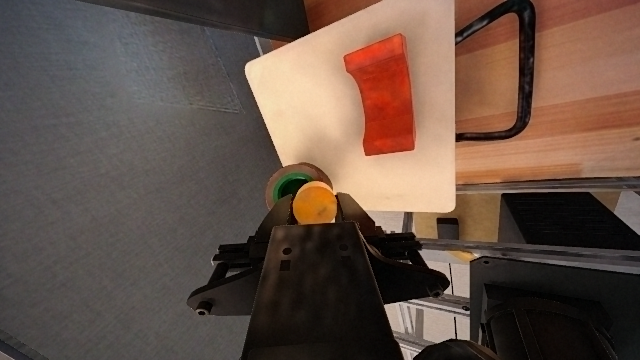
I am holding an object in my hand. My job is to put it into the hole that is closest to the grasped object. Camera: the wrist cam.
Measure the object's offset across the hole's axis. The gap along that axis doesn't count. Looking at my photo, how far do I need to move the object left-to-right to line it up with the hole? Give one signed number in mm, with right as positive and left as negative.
-14.2 mm
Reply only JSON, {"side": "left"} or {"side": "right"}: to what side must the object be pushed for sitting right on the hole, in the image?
{"side": "left"}
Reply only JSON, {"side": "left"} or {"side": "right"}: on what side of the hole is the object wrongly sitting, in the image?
{"side": "right"}
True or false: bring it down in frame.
False
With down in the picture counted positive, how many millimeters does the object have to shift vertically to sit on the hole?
-3.2 mm
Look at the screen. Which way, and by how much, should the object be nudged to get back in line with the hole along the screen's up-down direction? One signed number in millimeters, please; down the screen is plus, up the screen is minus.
-3.2 mm
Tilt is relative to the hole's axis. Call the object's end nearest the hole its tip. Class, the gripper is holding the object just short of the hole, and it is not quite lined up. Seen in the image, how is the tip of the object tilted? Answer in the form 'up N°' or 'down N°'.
up 11.4°
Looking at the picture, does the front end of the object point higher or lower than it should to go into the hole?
higher
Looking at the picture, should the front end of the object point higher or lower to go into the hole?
lower
